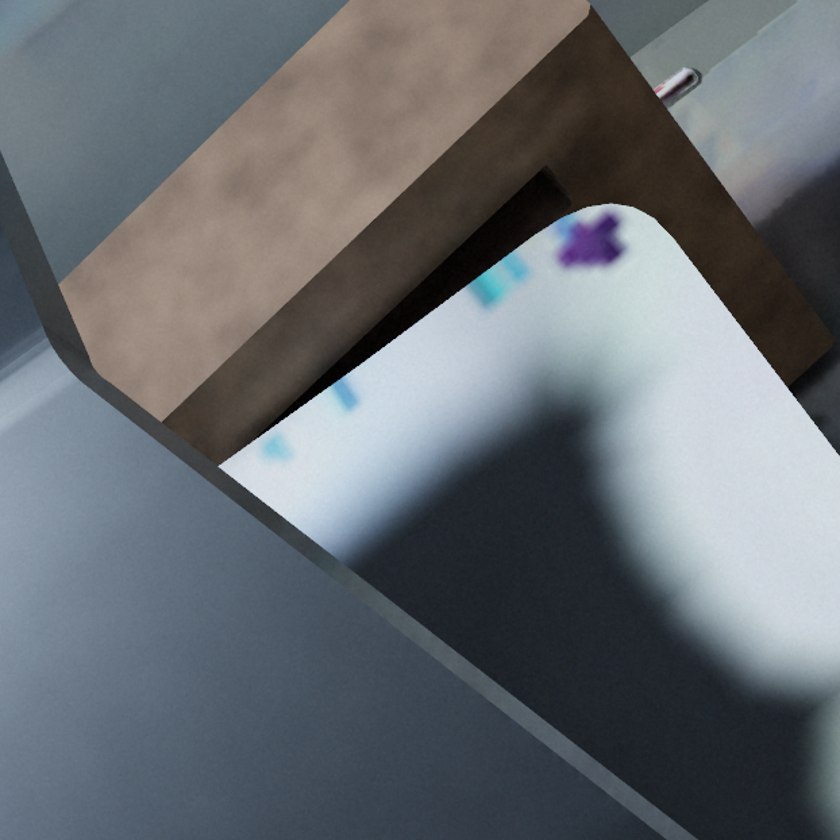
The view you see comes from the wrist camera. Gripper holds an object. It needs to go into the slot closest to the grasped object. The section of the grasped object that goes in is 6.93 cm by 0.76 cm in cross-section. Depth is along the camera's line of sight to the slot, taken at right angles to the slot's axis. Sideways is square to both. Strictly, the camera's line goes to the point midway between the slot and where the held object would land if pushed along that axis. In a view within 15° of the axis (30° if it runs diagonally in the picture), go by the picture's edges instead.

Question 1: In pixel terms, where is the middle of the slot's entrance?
[333, 397]
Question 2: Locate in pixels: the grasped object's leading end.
[379, 372]
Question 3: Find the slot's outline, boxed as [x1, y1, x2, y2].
[93, 163, 577, 613]
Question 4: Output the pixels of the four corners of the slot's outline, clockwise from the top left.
[93, 590], [545, 163], [577, 200], [137, 613]
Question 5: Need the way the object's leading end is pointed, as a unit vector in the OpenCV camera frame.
[-0.31, -0.66, 0.68]
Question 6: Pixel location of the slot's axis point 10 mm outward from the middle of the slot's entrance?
[378, 454]
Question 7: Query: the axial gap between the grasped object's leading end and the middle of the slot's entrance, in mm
4 mm
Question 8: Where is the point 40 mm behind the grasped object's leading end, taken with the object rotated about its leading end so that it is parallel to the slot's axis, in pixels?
[588, 627]
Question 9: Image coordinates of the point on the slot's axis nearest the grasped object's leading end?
[349, 417]
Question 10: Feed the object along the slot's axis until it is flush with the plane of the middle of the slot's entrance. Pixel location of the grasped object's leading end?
[363, 352]
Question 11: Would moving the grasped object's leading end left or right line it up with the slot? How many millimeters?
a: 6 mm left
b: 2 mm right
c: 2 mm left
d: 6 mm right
a
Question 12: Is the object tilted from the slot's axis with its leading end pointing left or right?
right
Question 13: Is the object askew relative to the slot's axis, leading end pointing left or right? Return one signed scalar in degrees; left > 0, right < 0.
-8.7
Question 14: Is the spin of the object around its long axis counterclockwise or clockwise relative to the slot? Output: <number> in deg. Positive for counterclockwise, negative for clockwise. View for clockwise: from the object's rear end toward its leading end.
-1.0
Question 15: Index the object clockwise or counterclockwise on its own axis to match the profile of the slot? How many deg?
counterclockwise, 1.0°
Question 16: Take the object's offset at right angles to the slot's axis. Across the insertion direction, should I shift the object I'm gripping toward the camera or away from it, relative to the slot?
I should shift it away from the camera.
